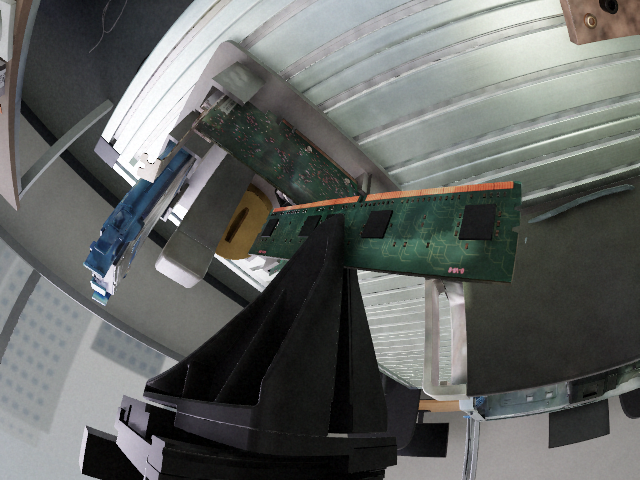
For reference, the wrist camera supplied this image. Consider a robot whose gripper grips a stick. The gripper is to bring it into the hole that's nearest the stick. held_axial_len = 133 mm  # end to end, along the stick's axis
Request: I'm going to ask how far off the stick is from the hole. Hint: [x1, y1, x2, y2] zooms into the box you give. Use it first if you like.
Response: [130, 90, 420, 380]
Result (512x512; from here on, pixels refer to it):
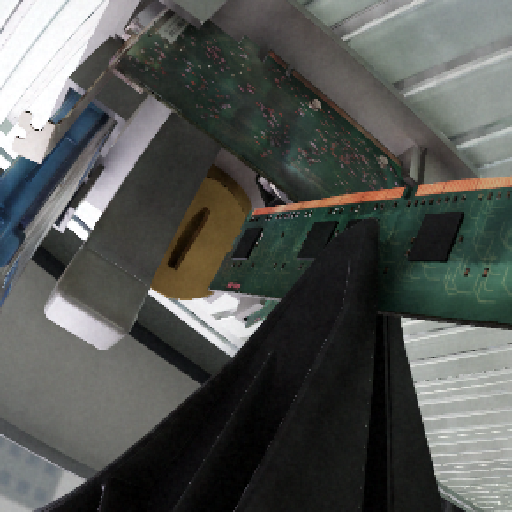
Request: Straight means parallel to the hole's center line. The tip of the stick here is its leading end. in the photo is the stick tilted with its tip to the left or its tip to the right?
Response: left
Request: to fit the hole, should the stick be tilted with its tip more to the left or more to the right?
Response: right
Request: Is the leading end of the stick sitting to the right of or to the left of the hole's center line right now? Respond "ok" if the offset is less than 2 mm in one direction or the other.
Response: left
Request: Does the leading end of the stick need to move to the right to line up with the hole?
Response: yes
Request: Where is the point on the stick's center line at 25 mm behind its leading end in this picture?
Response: (271, 249)
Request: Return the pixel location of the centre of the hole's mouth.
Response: (188, 236)
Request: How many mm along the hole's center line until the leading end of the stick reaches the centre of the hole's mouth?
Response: Can't tell exactly when looking along the axis: probably 80 to 107 mm. A side view would settle it.
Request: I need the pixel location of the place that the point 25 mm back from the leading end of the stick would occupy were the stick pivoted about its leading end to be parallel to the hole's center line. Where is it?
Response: (254, 255)
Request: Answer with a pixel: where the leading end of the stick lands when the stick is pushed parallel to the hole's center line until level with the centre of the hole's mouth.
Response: (182, 237)
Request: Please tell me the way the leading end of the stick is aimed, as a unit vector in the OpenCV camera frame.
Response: [-0.63, -0.01, 0.77]
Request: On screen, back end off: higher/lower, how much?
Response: Higher, 4°
